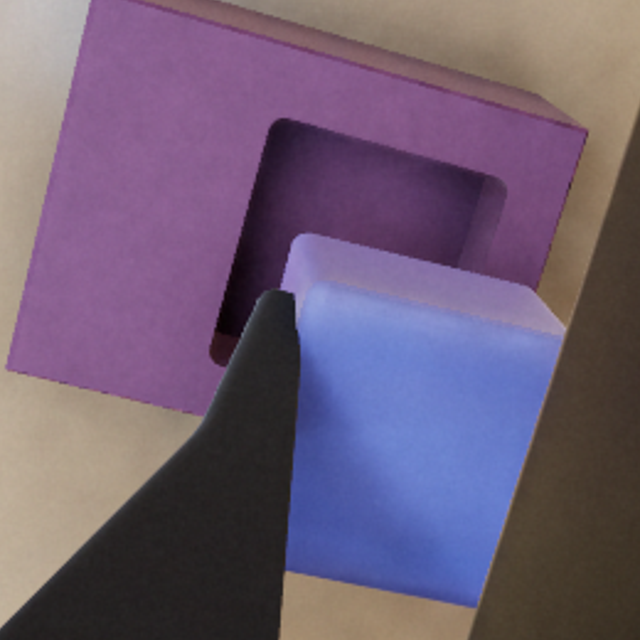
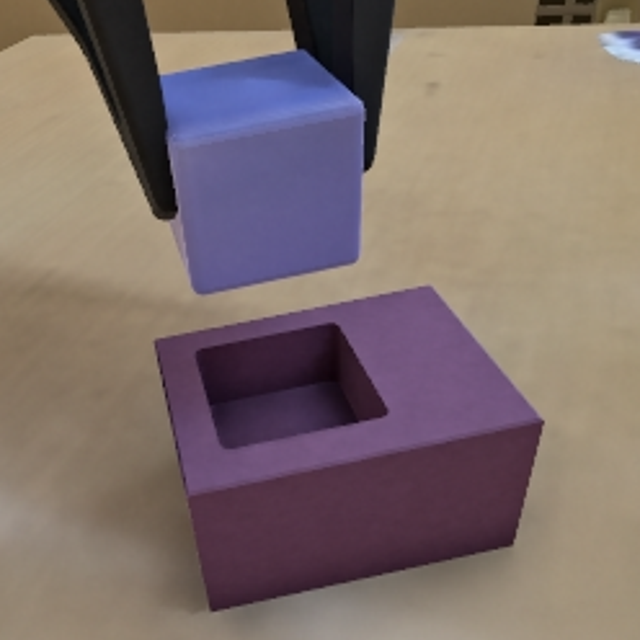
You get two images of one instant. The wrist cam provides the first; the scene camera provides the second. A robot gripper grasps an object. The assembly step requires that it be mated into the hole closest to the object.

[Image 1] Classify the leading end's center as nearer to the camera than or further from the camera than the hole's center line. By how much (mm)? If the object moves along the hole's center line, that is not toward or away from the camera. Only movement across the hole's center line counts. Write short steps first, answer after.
Image 1: leading end at (382, 381), hole at (357, 272)
Image 2: leading end at (257, 242), hole at (284, 380)
Let g be the gap along the axis, d the offset away from image 1's camera, and s the offset to the right in image 1
s ≈ -1.7 mm
In image 1 it looks 12.7 mm out along the axis: 0.26 g + 0.97 d + 0.02 s = 12.7
In image 2 it looks 24.9 mm out along the axis: 0.8 g + 0.41 d - 0.44 s = 24.9
Solving: g = 27.2 mm, d = 5.8 mm
So: Further, 5.8 mm
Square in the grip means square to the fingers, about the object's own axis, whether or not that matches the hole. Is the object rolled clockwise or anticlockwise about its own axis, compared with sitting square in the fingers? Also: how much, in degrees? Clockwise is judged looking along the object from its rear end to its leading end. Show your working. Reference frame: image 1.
Across its leading end, its midline runs from (262, 354) to (499, 408)
Square in the fingers, that would run from (262, 355) to (499, 407)
So it's rolled about 0°
So: 0 degrees
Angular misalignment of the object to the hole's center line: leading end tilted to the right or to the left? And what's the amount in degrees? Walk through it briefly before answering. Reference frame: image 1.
Leading end at (382, 381)
20 mm back along its center line: (404, 437)
If it were straight, that would be at (403, 441)
The difference has a component of 2.7 px to the right
At about 9.7 px/mm, that's 2.7 / 9.7 = 0.3 mm
Its rear end leans asin(0.3 / 20) = 1° that way, so its leading end points to the left
So: Left, 1 degree
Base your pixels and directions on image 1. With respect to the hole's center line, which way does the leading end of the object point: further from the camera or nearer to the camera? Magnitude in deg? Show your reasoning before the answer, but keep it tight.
Leading end at (382, 381)
20 mm back along its center line: (404, 437)
If it were straight, that would be at (403, 441)
The difference has a component of 3.3 px nearer to the camera
At about 9.04 px/mm, that's 3.3 / 9.04 = 0.4 mm
Its rear end leans asin(0.4 / 20) = 1° that way, so its leading end points further from the camera
So: Further, 1 degree
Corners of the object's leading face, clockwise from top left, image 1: (295, 227), (536, 286), (464, 525), (231, 476)
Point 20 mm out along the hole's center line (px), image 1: (373, 313)
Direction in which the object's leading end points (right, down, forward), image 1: [-0.13, -0.30, 0.94]
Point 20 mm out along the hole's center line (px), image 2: (278, 291)
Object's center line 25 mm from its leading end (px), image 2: (245, 94)
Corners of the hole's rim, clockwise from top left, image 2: (193, 350), (336, 321), (391, 415), (221, 451)
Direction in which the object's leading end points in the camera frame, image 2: [0.11, 0.71, 0.69]
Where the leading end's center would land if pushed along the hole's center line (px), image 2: (267, 366)
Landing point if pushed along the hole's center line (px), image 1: (360, 317)
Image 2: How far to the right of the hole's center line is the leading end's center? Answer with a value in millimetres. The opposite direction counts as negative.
-3.1
